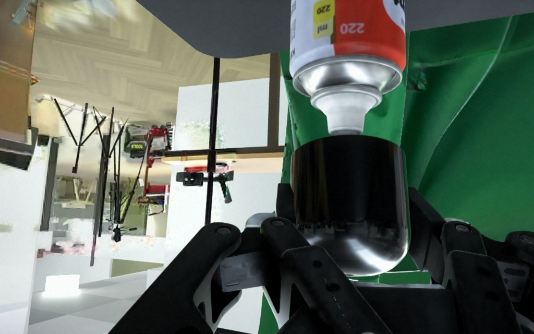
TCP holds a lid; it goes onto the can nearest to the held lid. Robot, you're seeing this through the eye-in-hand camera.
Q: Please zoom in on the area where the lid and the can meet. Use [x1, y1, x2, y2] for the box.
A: [240, 100, 430, 290]
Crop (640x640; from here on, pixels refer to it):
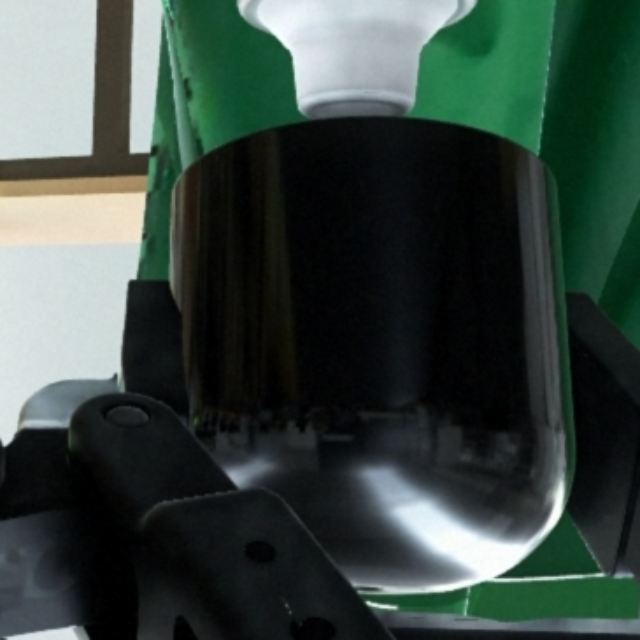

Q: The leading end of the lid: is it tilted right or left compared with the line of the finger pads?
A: right

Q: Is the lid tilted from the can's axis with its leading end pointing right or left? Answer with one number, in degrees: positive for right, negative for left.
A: -1

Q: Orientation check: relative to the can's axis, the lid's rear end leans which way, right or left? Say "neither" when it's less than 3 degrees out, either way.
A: neither

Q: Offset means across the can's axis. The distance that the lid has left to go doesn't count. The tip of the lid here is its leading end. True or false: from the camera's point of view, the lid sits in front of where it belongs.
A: False

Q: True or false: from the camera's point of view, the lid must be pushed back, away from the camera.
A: False

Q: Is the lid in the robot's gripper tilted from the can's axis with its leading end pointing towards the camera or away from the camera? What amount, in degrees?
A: away, 15 degrees
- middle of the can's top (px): (355, 112)
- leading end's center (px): (357, 203)
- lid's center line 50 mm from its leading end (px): (365, 563)
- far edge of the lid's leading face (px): (358, 270)
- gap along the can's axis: 10.9 mm
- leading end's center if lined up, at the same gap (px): (355, 191)
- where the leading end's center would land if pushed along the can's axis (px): (357, 129)
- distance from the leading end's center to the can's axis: 10.3 mm
